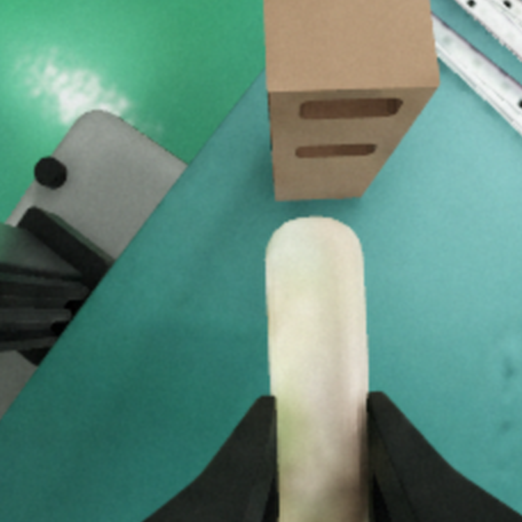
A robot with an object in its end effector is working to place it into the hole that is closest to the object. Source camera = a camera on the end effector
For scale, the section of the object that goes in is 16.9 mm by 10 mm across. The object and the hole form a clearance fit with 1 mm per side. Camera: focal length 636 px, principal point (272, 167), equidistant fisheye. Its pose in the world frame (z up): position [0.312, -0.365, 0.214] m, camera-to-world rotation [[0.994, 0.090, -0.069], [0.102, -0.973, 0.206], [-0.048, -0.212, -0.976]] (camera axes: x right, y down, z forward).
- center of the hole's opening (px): (350, 109)
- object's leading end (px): (312, 218)
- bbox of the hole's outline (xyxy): [298, 97, 406, 120]
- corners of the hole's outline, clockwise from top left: (299, 100), (406, 97), (394, 116), (298, 120)
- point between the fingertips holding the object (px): (321, 418)
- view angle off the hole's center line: 72.8 degrees
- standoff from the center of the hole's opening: 19 mm
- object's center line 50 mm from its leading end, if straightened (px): (323, 487)
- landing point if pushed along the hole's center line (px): (307, 117)

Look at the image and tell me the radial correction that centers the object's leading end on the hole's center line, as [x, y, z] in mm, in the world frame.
[7.7, 1.1, 3.9]

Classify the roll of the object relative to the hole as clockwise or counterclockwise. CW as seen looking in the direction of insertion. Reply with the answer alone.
counterclockwise

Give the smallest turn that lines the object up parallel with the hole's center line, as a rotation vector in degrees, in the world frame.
[0, 0, 0]

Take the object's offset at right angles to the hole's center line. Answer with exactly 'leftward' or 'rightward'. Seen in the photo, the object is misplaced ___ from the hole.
leftward

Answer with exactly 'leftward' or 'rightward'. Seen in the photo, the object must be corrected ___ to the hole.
rightward

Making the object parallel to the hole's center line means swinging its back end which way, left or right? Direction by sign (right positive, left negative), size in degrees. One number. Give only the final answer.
0.3

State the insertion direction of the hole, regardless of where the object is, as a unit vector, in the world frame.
[-0.14, 0.99, 0.00]

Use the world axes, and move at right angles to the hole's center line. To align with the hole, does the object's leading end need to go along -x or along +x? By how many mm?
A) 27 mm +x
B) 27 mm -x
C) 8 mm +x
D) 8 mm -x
C

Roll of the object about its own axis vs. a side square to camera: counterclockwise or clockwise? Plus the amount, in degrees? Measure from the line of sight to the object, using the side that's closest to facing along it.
counterclockwise, 19.5 degrees

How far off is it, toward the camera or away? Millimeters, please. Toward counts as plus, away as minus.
-3 mm

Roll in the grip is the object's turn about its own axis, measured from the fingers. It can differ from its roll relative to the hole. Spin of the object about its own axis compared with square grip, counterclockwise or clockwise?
counterclockwise
